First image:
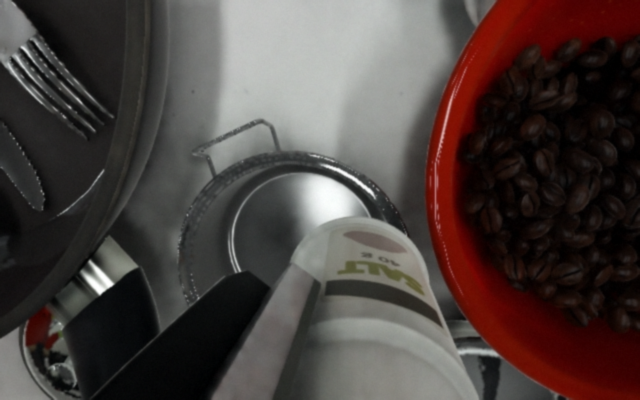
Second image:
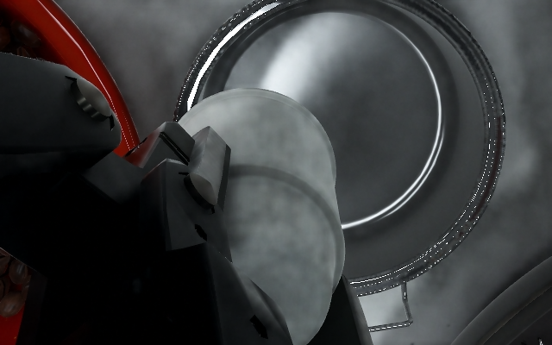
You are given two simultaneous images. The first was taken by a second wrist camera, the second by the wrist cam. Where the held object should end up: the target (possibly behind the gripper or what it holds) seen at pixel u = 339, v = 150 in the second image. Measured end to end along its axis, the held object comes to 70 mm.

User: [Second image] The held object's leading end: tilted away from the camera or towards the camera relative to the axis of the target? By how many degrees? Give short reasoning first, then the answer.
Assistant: If it were straight, the held object would be seen about 18° from end-on
It's seen about 19° from end-on
Its tail end leans 19 - 18 = 1° away from the camera, so its leading end points towards the camera
Answer: 1° towards
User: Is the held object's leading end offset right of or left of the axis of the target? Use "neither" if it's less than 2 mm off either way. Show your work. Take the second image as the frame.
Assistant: Leading end at (249, 172), target at (339, 150)
Gap along the axis ≈ 20.3 mm
Pushed straight in, it lands at (250, 151)
Its miss has a component of 88.0 px left
Scale that way ≈ 3.37 px/mm
Offset = 88.0 / 3.37 = 26.1 mm
Answer: Left
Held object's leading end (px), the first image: (355, 283)
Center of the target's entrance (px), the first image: (291, 272)
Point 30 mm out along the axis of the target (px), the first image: (273, 313)
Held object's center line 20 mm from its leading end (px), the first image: (357, 317)
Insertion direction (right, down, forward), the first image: [0.09, -0.18, 0.98]
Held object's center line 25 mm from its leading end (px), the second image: (248, 207)
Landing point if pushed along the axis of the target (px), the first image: (354, 259)
